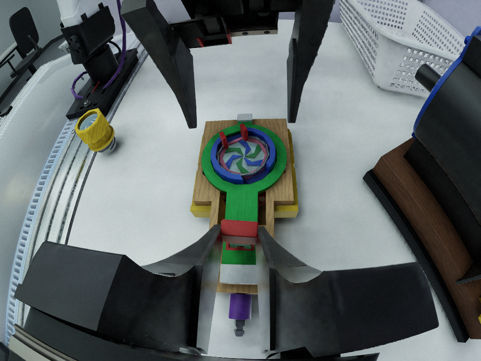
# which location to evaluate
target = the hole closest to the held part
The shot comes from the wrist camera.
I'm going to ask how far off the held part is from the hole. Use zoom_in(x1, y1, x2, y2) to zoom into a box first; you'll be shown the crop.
zoom_in(180, 180, 280, 280)
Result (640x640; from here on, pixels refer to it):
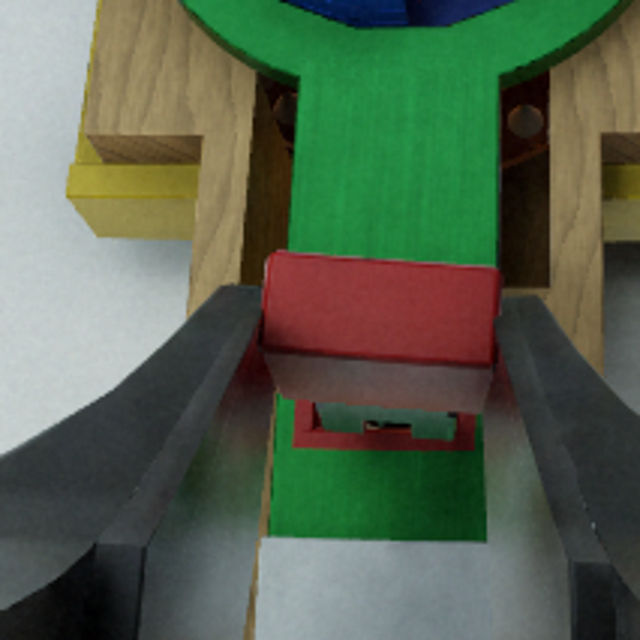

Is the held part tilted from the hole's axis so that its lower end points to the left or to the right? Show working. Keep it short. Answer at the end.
Lower end at [390, 422]
50 mm back along its center line: [381, 313]
If it were straight, that would be at [339, 299]
The difference has a component of 41.2 px to the right
At about 10.78 px/mm, that's 41.2 / 10.78 = 3.8 mm
Its top leans asin(3.8 / 50) = 4° that way, so its lower end points to the left
=> left

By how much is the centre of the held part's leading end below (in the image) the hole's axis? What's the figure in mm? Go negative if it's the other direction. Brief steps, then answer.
Lower end at [390, 422], hole at [385, 404]
Gap along the axis ≈ 2.6 mm
Pushed straight in, it lands at [392, 427]
Its miss has a component of 22.9 px toward the bottom of the picture
Scale that way ≈ 7.64 px/mm
Offset = 22.9 / 7.64 = 3.0 mm
=> 3.0

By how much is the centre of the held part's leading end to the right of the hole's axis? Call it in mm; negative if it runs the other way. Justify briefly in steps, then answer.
Lower end at [390, 422], hole at [385, 404]
Gap along the axis ≈ 2.6 mm
Pushed straight in, it lands at [392, 427]
Its miss has a component of 7.0 px to the right
Scale that way ≈ 7.92 px/mm
Offset = 7.0 / 7.92 = 0.9 mm
=> 0.9

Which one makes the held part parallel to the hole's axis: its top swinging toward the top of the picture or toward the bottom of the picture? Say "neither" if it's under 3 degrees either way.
neither

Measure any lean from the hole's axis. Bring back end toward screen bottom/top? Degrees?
Toward screen top, 2°
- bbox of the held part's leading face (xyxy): [331, 404, 449, 440]
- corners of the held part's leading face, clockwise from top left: [333, 404], [449, 413], [447, 440], [331, 431]
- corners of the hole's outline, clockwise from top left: [317, 378], [455, 380], [453, 430], [315, 428]
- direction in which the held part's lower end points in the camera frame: [0.02, 0.47, 0.88]
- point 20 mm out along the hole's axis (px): [368, 362]
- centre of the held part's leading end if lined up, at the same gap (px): [383, 399]
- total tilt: 5 degrees
